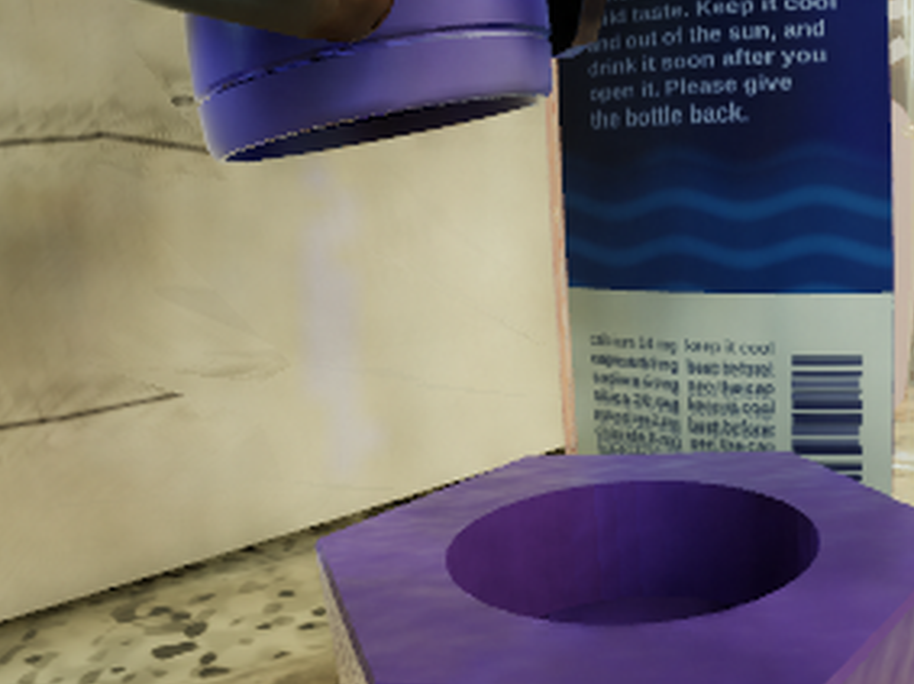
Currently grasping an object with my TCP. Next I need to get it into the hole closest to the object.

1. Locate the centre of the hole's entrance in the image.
(632, 540)
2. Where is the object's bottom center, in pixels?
(382, 129)
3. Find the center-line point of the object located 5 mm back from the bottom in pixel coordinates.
(373, 71)
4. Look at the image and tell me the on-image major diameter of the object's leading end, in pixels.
351
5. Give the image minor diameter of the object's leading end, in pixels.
28
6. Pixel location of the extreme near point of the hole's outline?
(663, 622)
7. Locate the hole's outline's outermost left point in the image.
(445, 557)
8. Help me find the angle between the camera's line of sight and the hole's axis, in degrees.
68
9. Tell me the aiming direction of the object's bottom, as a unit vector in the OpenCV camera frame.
[0.16, 0.97, 0.21]
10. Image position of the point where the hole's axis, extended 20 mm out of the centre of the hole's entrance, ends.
(619, 313)
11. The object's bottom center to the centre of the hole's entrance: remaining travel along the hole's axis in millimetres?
36.4 mm
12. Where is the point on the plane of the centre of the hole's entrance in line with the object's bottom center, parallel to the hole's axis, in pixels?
(419, 537)
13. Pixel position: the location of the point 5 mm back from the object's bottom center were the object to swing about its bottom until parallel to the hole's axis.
(379, 70)
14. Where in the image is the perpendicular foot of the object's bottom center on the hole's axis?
(610, 112)
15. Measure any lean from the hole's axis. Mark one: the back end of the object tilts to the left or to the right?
left
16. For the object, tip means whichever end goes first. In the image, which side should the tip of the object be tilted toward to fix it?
Left
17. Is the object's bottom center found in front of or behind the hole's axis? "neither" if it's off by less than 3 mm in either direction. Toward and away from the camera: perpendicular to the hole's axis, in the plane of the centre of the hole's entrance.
Behind
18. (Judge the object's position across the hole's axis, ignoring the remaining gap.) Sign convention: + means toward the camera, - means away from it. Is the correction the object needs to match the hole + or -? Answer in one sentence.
The correction is +.
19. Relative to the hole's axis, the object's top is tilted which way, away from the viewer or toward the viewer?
Away
